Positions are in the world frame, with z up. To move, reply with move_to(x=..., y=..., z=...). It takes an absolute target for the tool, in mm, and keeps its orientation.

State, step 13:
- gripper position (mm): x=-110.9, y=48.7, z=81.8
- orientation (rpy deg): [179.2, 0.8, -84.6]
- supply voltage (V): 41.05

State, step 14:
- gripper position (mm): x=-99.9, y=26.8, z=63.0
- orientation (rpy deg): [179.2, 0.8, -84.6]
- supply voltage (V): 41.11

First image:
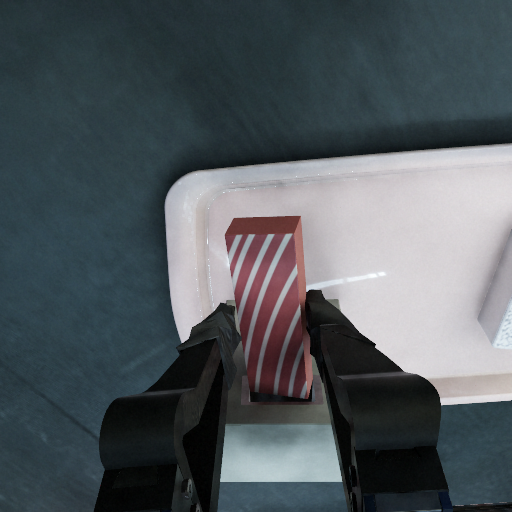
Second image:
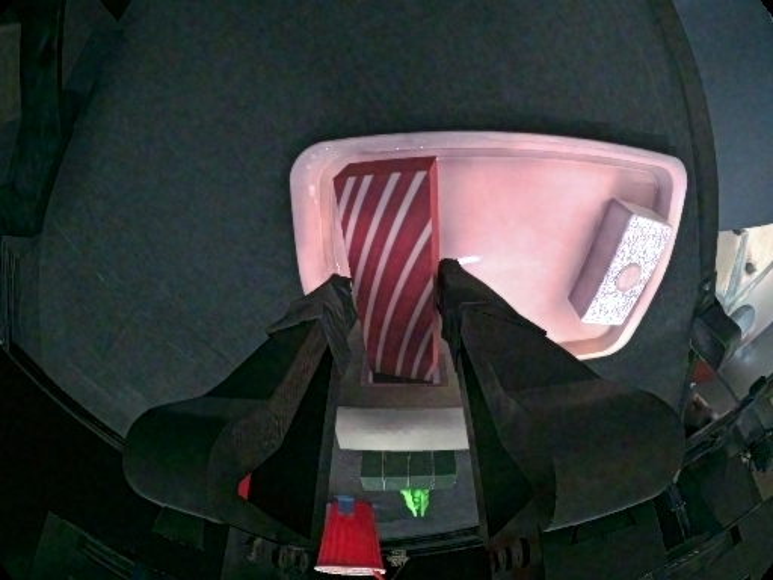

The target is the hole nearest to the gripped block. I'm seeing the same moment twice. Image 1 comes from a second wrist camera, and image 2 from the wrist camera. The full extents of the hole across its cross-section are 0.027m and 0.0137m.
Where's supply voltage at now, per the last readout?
41.11 V
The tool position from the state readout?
x=-99.9, y=26.8, z=63.0
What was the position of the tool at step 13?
x=-110.9, y=48.7, z=81.8
